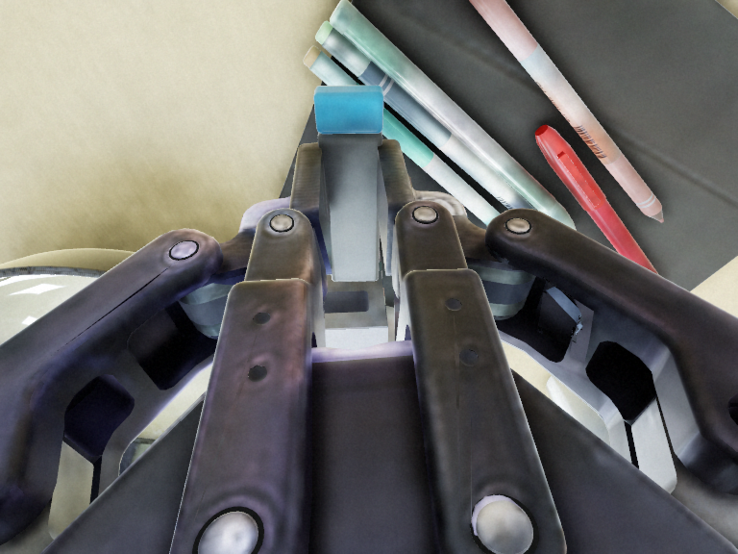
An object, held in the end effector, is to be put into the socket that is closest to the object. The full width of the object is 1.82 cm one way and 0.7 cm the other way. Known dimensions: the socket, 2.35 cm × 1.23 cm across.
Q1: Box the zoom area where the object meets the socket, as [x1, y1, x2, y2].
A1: [220, 130, 480, 390]
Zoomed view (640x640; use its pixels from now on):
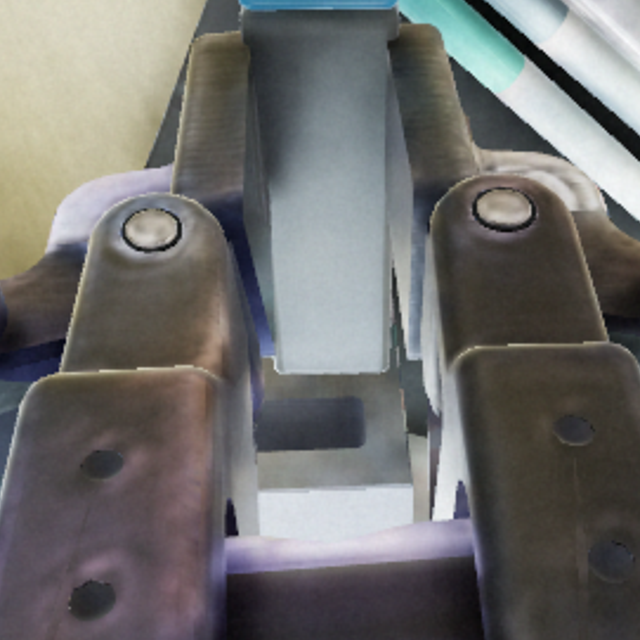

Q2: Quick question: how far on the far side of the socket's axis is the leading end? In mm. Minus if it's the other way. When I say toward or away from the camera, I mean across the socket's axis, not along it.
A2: 1.6

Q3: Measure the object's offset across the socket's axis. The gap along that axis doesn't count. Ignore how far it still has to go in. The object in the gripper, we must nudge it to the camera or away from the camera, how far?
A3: To the camera, 1.6 mm.

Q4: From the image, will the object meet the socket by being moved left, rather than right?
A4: Yes

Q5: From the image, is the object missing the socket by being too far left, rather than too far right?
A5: No

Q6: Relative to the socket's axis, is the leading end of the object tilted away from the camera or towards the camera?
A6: away

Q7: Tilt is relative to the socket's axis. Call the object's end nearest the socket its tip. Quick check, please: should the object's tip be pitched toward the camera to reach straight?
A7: Yes

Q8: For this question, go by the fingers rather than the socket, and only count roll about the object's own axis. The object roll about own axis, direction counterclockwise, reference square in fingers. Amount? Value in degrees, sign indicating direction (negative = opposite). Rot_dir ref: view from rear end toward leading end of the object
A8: -2

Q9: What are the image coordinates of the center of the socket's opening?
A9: [295, 424]

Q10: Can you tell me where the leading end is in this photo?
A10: [332, 361]

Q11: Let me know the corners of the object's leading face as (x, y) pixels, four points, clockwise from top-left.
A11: [276, 346], [387, 344], [389, 376], [274, 378]

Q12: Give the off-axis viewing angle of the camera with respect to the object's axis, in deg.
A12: 43

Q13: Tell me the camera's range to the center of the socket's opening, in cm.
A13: 16.2 cm

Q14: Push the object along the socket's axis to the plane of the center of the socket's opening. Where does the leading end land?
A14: [334, 415]
